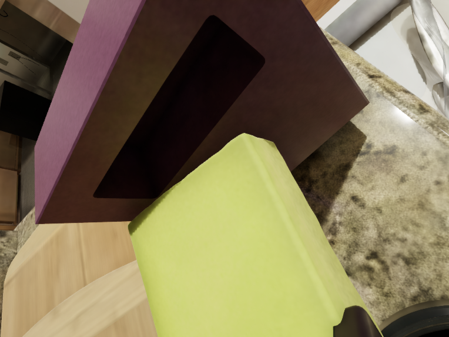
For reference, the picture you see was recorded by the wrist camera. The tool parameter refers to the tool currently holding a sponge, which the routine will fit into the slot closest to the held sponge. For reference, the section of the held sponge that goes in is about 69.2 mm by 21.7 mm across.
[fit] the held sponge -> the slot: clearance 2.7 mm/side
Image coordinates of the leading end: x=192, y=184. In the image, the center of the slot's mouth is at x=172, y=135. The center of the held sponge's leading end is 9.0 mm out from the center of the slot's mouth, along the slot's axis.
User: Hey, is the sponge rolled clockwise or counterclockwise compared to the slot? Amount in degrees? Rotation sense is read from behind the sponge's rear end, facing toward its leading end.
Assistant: Clockwise, 1 degree
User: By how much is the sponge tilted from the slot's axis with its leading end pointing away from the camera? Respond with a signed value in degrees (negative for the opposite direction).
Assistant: -11
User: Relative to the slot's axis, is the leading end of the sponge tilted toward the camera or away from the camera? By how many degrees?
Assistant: Toward, 11 degrees
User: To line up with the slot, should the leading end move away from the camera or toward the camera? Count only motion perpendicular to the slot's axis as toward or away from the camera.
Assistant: Toward
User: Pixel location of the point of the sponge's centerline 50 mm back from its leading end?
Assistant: x=244, y=319
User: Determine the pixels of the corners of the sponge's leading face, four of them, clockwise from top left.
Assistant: x=126, y=222, x=238, y=127, x=271, y=138, x=165, y=216
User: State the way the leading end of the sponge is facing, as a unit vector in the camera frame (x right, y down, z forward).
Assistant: [-0.38, -0.85, 0.35]
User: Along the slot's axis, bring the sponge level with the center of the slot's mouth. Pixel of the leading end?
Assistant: x=184, y=167
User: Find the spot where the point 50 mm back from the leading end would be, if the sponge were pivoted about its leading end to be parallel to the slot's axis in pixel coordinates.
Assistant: x=251, y=319
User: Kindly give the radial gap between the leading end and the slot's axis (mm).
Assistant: 20 mm
